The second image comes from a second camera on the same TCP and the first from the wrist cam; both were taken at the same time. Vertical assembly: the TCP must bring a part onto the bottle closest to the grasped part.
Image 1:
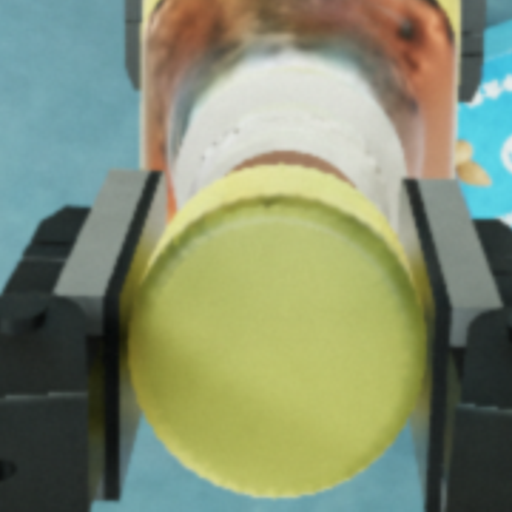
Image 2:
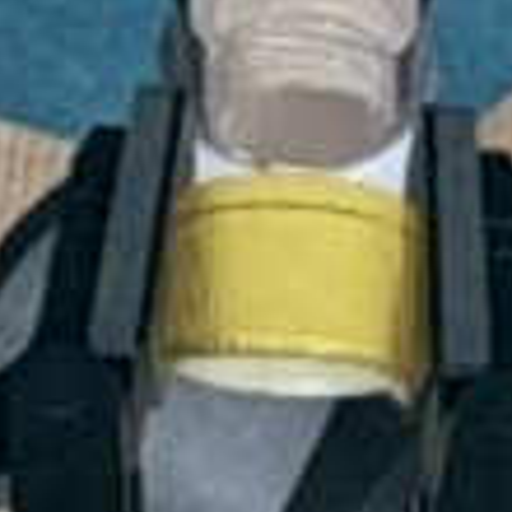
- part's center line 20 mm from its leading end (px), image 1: (276, 348)
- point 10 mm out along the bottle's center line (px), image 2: (297, 195)
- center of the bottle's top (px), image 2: (299, 130)
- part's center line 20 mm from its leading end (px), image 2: (287, 366)

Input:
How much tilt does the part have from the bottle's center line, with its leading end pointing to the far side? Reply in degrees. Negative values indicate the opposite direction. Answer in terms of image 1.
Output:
7.7

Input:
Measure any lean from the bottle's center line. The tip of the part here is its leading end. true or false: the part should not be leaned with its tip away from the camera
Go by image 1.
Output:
true

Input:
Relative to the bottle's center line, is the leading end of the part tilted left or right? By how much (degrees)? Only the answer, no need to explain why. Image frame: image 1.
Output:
left, 1.0 degrees
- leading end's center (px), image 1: (279, 294)
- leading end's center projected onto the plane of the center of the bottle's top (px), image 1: (284, 251)
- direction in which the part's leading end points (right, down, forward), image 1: [0.01, 0.01, 1.00]
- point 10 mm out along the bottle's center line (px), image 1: (282, 261)
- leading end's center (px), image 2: (297, 212)
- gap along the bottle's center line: 1.4 cm
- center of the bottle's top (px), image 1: (285, 232)

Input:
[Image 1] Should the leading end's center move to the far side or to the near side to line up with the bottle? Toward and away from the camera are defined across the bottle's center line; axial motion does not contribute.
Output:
near side

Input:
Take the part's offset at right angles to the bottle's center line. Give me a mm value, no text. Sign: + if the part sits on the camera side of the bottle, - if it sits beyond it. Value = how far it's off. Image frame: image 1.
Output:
-3
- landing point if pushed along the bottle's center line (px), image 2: (300, 120)

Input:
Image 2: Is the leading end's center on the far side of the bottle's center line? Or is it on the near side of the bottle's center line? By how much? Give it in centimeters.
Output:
near side, 0.3 cm

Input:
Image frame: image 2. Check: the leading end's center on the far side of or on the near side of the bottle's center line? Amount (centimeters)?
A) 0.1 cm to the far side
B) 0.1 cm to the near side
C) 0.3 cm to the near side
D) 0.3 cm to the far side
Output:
C
